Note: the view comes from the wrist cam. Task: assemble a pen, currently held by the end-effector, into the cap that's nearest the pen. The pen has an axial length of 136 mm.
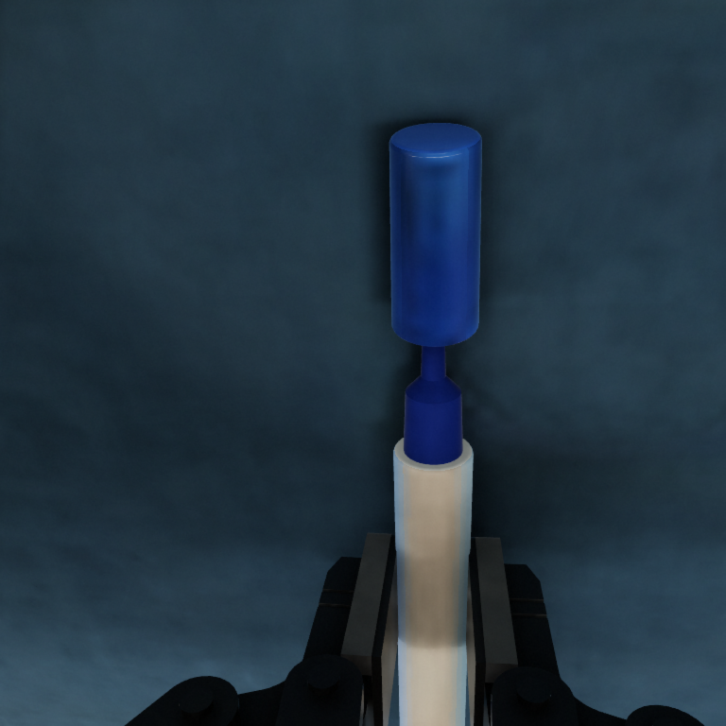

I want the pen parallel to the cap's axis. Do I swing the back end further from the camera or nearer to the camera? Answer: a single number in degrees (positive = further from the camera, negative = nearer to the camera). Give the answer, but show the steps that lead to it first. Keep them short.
Leading end at [433, 339]
50 mm back along its center line: [432, 568]
If it were straight, that would be at [433, 533]
The difference has a component of 38.1 px nearer to the camera
At about 3.84 px/mm, that's 38.1 / 3.84 = 9.9 mm
Its back end leans asin(9.9 / 50) = 11° that way, so its leading end points further from the camera
=> 11
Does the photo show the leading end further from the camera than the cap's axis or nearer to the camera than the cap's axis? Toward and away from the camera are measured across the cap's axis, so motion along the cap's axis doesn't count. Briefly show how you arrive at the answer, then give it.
Leading end at [433, 339], cap at [434, 322]
Gap along the axis ≈ 6.1 mm
Pushed straight in, it lands at [433, 309]
Its miss has a component of 13.3 px further from the camera
Scale that way ≈ 3.22 px/mm
Offset = 13.3 / 3.22 = 4.1 mm
=> Further
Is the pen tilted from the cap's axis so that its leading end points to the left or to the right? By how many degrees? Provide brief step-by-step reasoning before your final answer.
Leading end at [433, 339]
50 mm back along its center line: [432, 568]
If it were straight, that would be at [433, 533]
The difference has a component of 0.6 px to the left
At about 4.84 px/mm, that's 0.6 / 4.84 = 0.1 mm
Its back end leans asin(0.1 / 50) = 0° that way
=> 0°
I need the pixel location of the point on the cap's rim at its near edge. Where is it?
[434, 345]
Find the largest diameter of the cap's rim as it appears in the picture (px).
81
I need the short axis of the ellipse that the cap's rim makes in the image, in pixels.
43
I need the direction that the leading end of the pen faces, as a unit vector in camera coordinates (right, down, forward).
[-0.04, -0.91, -0.41]
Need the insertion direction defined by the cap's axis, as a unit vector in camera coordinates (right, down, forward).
[-0.06, -0.81, -0.58]
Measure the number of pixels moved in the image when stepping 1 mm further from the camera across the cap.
3.3
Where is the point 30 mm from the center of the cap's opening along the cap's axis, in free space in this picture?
[434, 457]
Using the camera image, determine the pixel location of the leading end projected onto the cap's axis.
[434, 353]
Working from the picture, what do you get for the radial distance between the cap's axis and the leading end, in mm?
4.2
